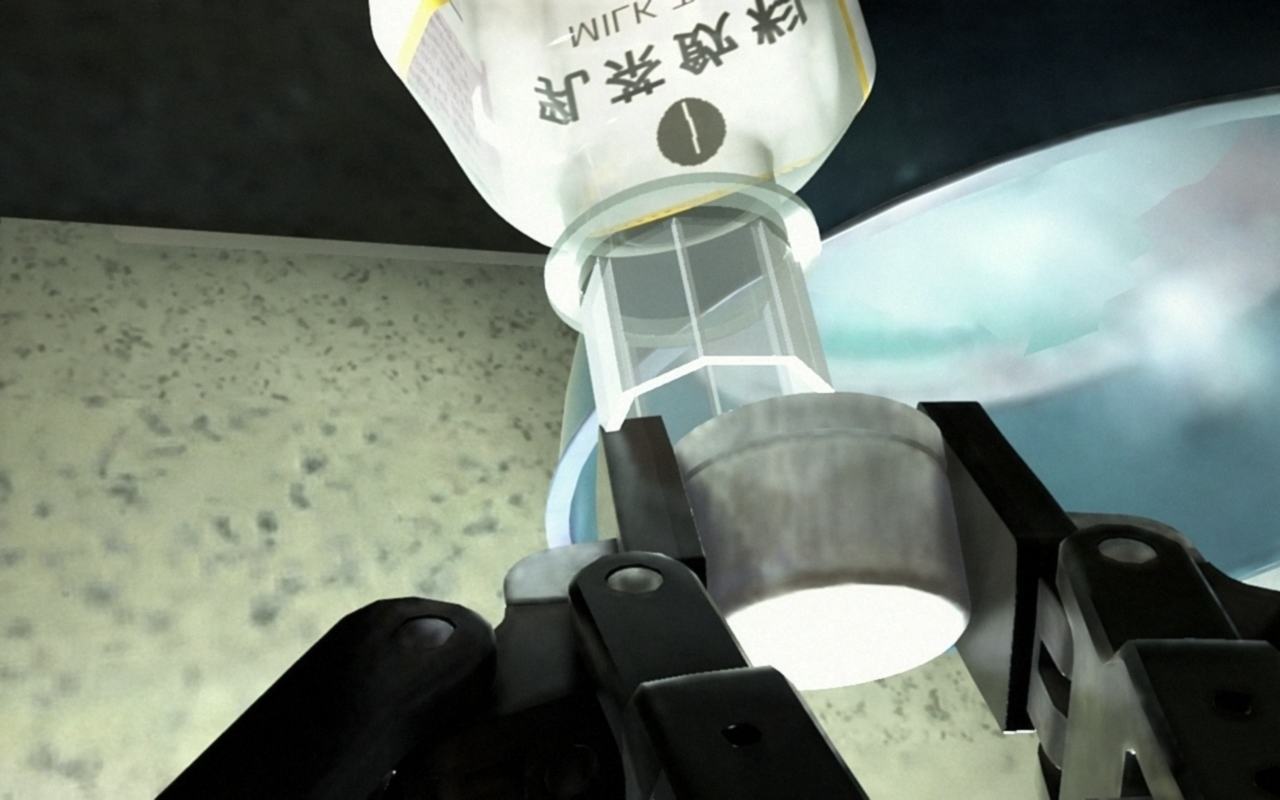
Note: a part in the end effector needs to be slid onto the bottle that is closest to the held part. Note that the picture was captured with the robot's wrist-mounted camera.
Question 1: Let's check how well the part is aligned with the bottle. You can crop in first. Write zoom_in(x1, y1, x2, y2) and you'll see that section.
zoom_in(540, 130, 1210, 800)
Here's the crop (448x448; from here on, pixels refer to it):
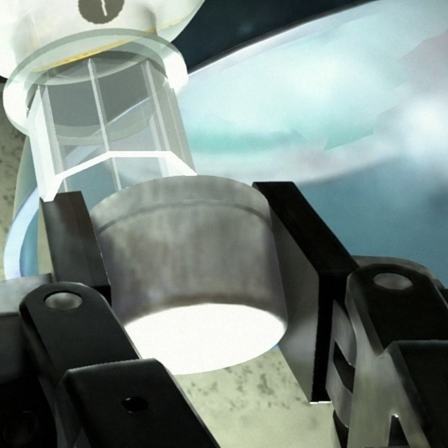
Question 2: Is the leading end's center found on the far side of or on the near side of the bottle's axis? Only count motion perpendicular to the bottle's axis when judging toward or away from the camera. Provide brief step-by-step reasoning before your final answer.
Leading end at [174, 220], bottle at [118, 191]
Gap along the axis ≈ 5.6 mm
Pushed straight on, it lands at [167, 191]
Its miss has a component of 10.5 px to the far side
Scale that way ≈ 2.79 px/mm
Offset = 10.5 / 2.79 = 3.8 mm
Final answer: Far side
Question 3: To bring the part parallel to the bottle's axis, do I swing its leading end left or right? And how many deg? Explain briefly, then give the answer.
Leading end at [174, 220]
20 mm back along its center line: [190, 332]
If it were straight, that would be at [201, 330]
The difference has a component of 10.7 px left
At about 6.32 px/mm, that's 10.7 / 6.32 = 1.7 mm
Its tail end leans asin(1.7 / 20) = 5° that way, so its leading end points right
Final answer: 5 deg left
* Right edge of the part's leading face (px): [269, 206]
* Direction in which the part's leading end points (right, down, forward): [-0.08, -0.87, 0.49]
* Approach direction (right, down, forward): [-0.16, -0.85, 0.50]
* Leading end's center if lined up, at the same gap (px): [125, 220]
